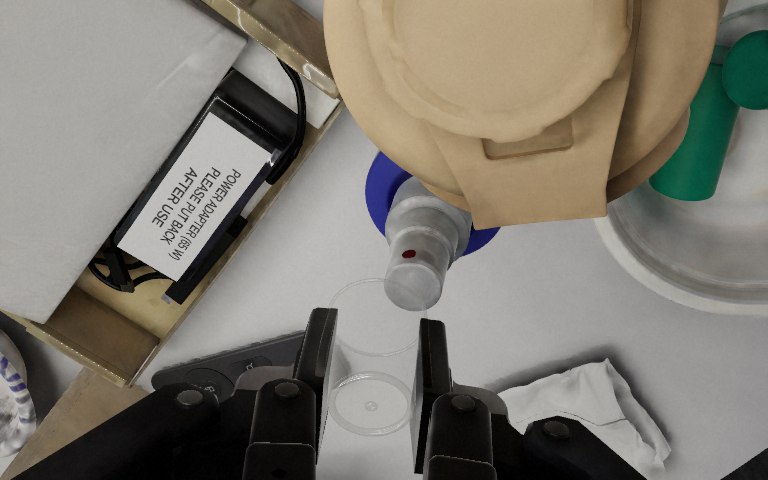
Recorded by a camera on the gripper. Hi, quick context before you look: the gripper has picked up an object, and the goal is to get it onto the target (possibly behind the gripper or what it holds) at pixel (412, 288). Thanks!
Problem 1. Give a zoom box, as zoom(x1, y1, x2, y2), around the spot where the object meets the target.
zoom(250, 200, 530, 480)
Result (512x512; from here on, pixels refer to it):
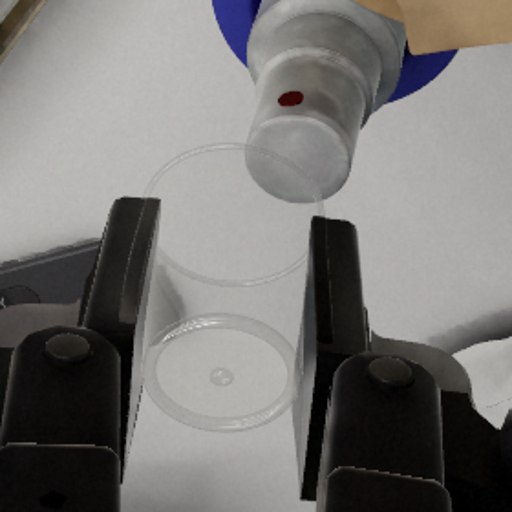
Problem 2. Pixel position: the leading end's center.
(232,215)
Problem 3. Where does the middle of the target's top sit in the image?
(297,162)
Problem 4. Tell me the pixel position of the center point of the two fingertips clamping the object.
(228,272)
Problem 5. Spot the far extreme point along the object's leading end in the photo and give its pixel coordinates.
(215,282)
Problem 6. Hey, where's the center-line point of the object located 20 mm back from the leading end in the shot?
(226,308)
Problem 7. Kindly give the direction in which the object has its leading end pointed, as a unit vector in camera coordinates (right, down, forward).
[0.04, -0.55, 0.83]
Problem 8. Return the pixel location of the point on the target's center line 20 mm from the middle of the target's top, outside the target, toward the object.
(276,240)
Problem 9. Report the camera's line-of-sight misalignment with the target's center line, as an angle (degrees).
37
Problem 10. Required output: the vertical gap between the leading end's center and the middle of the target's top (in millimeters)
18.4
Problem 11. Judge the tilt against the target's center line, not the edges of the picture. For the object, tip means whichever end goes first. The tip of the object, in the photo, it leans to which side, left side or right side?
left
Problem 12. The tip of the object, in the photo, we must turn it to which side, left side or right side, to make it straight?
right
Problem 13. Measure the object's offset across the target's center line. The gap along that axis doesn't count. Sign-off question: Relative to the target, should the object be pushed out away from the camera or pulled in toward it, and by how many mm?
Out away from the camera, 1.0 mm
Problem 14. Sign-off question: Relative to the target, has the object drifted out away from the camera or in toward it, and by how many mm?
In toward the camera, 1.0 mm
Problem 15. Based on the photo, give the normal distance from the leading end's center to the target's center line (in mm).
7.4
